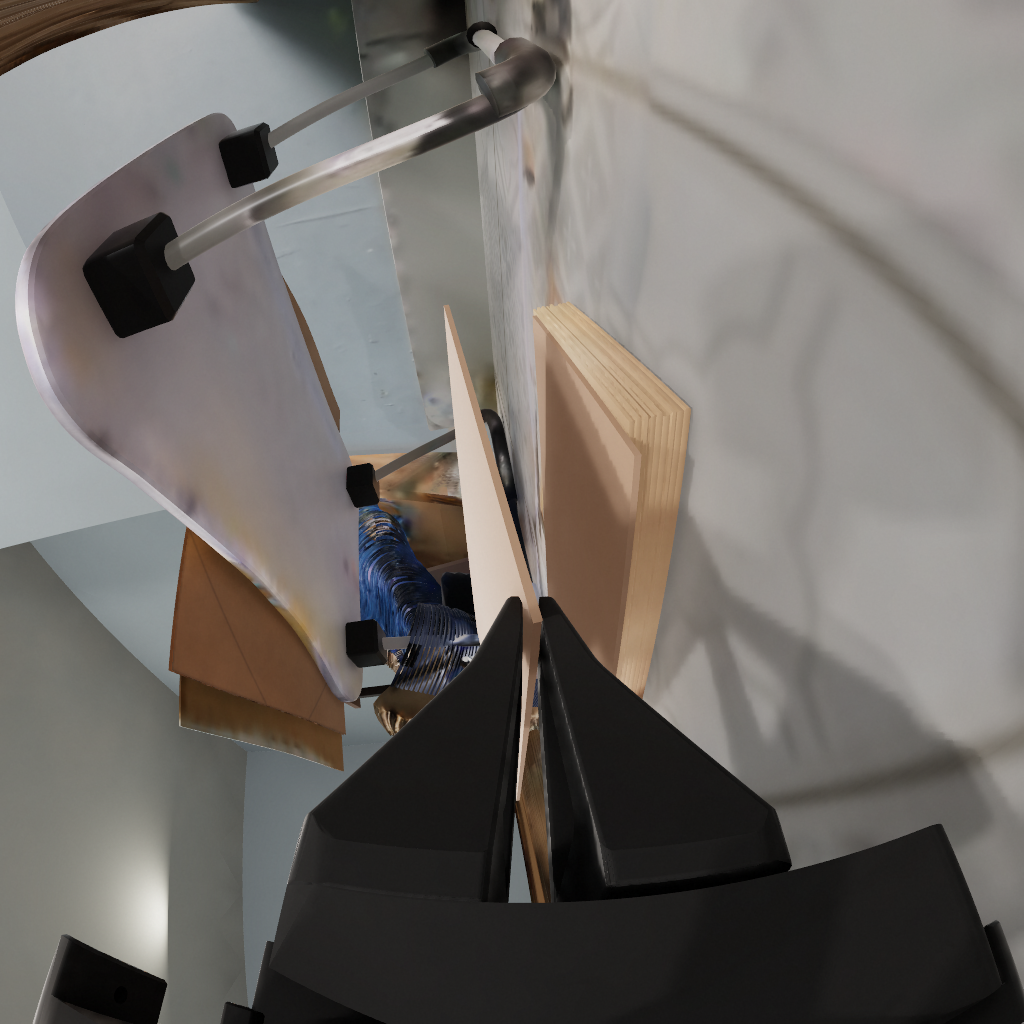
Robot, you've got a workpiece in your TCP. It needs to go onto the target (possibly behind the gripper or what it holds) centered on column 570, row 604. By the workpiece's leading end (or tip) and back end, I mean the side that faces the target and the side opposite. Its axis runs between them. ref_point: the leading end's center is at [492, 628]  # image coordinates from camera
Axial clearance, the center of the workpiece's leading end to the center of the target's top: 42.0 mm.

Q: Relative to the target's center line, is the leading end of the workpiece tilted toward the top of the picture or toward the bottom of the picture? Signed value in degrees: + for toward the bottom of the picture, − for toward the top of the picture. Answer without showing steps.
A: -1
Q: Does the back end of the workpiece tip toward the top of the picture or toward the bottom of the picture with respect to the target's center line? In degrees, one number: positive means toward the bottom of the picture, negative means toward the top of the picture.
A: +1
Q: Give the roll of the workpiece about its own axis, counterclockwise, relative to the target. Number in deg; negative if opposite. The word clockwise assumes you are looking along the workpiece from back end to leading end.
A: -12
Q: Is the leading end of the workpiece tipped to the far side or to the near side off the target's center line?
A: Far side
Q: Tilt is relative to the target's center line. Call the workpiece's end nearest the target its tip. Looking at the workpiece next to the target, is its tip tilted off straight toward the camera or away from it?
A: Its tip is tilted off away from the camera.
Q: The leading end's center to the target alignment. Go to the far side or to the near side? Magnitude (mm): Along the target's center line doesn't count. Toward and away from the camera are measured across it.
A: Unclear from this view: somewhere between 12.0 mm to the far side and 27.0 mm to the far side. I'd look again from closer, or from another side.
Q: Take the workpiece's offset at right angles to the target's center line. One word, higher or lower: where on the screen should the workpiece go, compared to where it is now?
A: higher
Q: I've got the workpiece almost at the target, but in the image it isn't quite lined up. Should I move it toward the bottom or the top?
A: top
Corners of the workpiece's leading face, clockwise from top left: [448, 297], [543, 621], [519, 801], [479, 629]
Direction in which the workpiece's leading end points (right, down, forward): [0.98, -0.17, 0.14]
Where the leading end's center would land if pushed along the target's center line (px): [577, 612]
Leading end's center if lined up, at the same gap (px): [490, 619]
